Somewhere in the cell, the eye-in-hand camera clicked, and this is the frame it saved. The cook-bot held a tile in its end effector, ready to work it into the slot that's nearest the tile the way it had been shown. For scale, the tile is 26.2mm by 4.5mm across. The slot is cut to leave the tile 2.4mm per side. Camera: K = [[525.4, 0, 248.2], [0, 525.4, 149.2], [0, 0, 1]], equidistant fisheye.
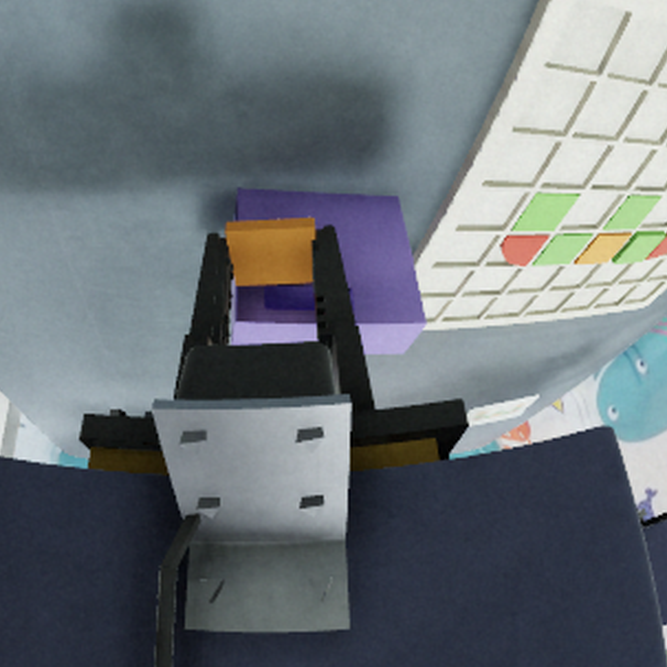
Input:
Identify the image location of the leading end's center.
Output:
(275, 279)
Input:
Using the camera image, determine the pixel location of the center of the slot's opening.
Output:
(309, 298)
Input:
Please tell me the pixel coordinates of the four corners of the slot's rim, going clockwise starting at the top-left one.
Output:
(264, 285), (352, 287), (355, 310), (264, 309)
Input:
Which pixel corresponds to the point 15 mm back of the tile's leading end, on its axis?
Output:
(272, 249)
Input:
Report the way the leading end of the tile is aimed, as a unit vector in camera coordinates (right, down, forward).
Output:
[0.10, 0.78, 0.61]
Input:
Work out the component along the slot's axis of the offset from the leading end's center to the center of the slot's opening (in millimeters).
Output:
8.5
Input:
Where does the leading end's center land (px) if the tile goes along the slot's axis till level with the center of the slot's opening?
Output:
(272, 292)
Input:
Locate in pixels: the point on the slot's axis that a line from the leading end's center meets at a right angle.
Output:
(314, 285)
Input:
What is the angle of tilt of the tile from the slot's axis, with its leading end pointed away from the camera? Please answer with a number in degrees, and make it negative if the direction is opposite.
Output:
-3
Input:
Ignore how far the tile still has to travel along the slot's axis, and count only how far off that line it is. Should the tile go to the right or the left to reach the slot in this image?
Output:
The right
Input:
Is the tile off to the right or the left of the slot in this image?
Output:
The left
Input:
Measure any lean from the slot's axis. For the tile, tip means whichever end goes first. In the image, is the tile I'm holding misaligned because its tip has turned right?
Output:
Yes
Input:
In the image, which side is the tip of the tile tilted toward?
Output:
Right
